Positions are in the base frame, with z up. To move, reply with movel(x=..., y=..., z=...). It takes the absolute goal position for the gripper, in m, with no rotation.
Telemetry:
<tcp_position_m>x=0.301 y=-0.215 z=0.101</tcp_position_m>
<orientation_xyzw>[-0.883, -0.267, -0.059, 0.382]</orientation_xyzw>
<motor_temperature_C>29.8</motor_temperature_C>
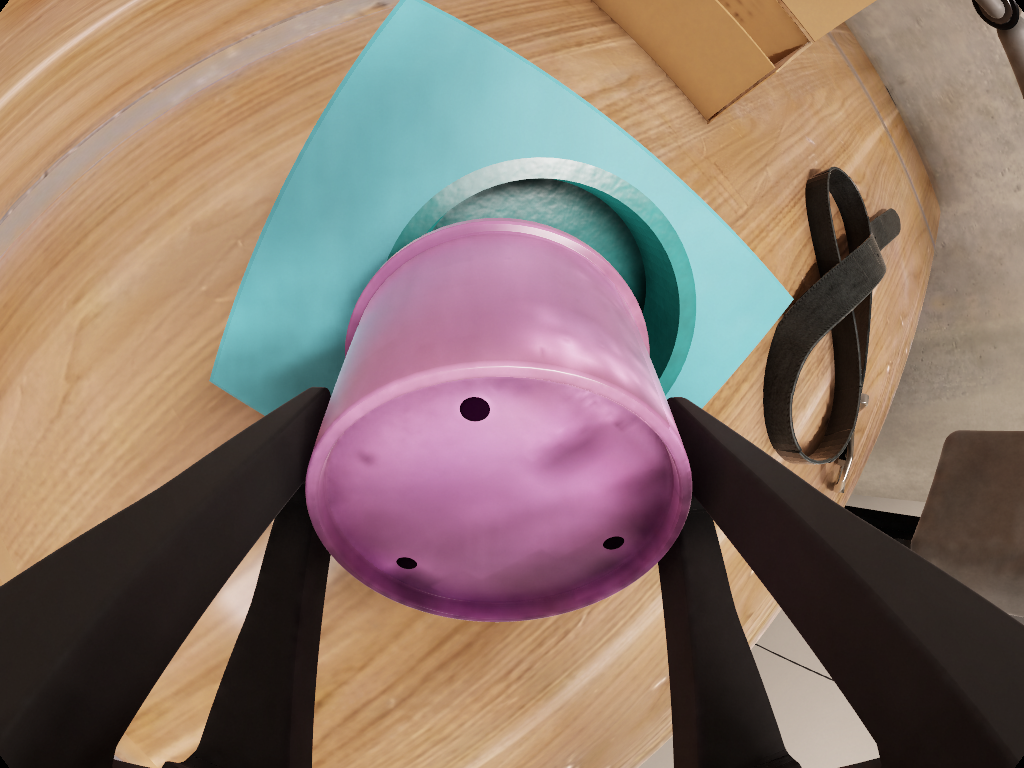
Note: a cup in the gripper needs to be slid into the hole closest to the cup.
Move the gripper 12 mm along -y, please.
movel(x=0.301, y=-0.227, z=0.101)
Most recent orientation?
[-0.883, -0.267, -0.059, 0.382]
